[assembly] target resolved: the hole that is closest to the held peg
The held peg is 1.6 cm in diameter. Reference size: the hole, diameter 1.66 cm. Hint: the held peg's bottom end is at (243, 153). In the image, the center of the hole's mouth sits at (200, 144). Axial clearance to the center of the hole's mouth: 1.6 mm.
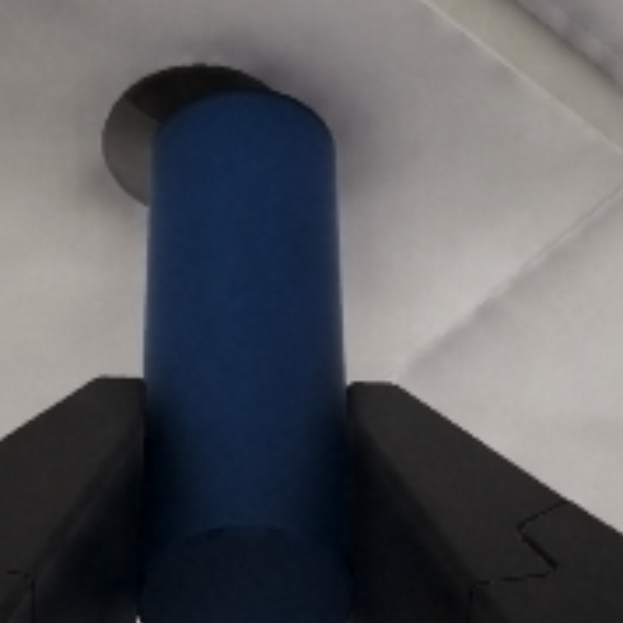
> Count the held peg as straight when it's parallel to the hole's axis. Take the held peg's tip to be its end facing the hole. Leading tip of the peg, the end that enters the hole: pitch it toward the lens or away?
Away
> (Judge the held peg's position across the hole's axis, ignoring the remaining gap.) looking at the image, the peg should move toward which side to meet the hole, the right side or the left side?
the left side
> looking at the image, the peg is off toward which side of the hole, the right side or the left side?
the right side
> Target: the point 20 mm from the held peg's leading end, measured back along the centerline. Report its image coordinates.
(243, 319)
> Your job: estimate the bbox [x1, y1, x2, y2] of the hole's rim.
[104, 66, 296, 219]
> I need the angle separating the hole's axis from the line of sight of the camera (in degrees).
37
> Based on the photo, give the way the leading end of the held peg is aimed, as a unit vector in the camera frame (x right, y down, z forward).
[-0.02, -0.63, 0.77]
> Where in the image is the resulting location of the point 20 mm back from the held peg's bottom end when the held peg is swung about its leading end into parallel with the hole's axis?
(243, 305)
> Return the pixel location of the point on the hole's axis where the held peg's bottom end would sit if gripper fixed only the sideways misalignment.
(199, 156)
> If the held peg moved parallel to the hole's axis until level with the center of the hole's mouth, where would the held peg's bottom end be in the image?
(243, 142)
